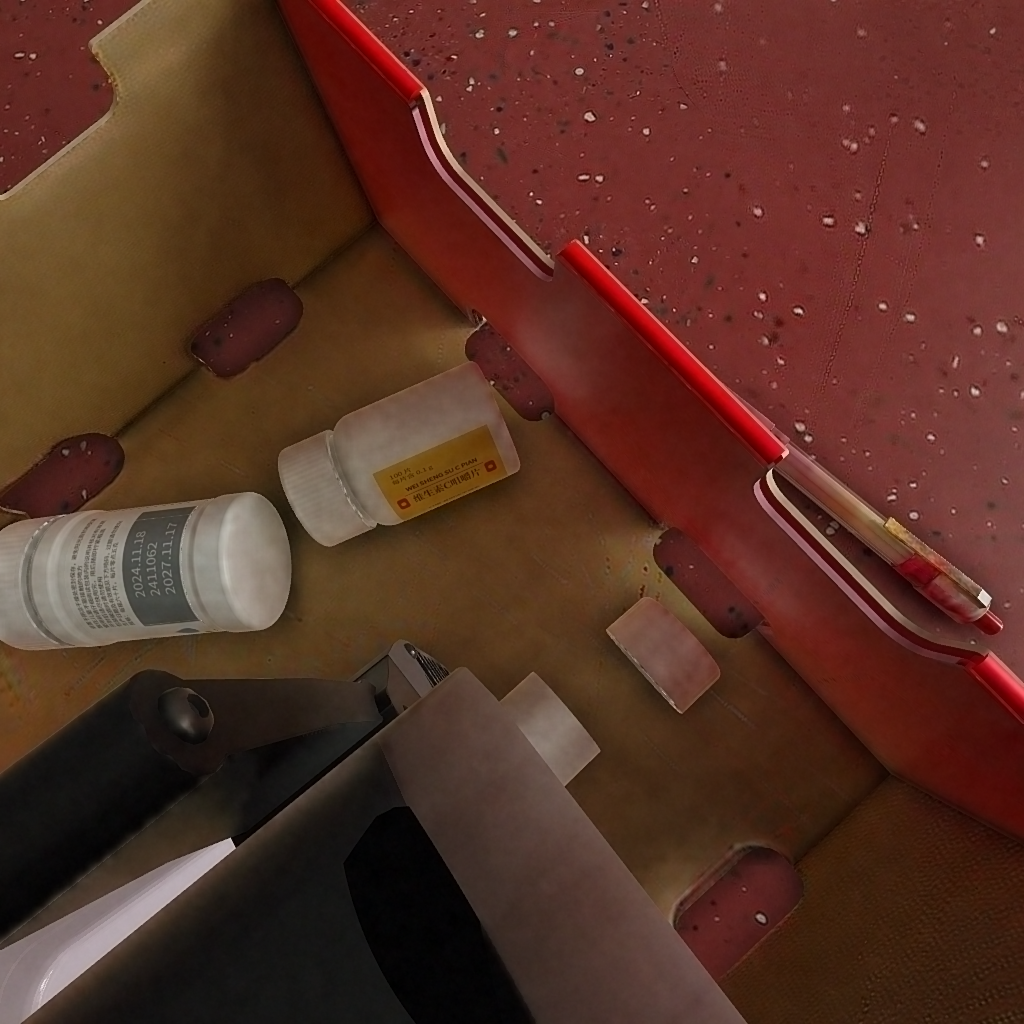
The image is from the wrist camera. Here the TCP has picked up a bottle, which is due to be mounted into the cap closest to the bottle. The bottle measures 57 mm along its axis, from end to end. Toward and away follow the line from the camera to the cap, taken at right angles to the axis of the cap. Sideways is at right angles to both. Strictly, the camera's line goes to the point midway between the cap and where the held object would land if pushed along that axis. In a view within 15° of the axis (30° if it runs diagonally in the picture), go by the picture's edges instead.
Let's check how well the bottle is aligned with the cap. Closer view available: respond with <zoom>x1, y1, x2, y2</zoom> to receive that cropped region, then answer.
<zoom>470, 570, 710, 810</zoom>
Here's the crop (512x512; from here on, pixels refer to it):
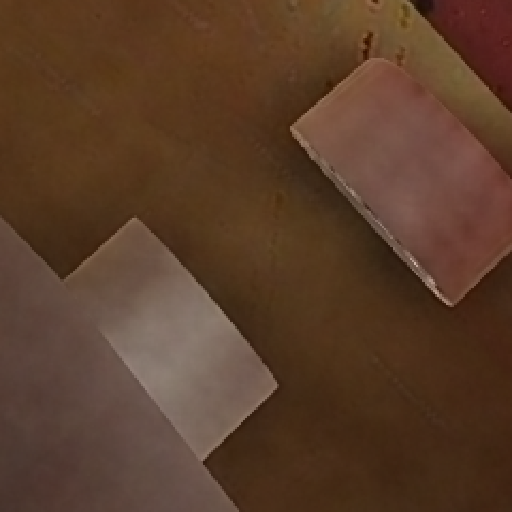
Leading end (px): (204, 299)
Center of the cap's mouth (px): (367, 215)
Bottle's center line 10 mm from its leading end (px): (143, 356)
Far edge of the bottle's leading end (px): (201, 305)
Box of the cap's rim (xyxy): [298, 138, 439, 295]
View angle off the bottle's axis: 87°
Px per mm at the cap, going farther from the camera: 0.3
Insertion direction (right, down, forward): [0.75, -0.66, 0.05]
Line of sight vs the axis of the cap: 88°
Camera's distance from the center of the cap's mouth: 17.4 cm
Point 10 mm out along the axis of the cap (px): (311, 265)
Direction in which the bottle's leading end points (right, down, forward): [0.76, -0.62, 0.20]
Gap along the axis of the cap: 22.4 mm
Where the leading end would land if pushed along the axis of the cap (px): (338, 177)
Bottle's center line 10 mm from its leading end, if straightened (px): (143, 354)
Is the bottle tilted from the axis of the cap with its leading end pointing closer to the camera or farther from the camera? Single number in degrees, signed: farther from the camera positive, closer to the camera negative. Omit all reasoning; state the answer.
+9
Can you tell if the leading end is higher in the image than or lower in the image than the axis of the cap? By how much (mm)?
5.8 mm higher
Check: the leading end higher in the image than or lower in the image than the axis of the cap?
Higher
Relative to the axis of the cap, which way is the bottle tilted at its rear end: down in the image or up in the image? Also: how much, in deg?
1° down
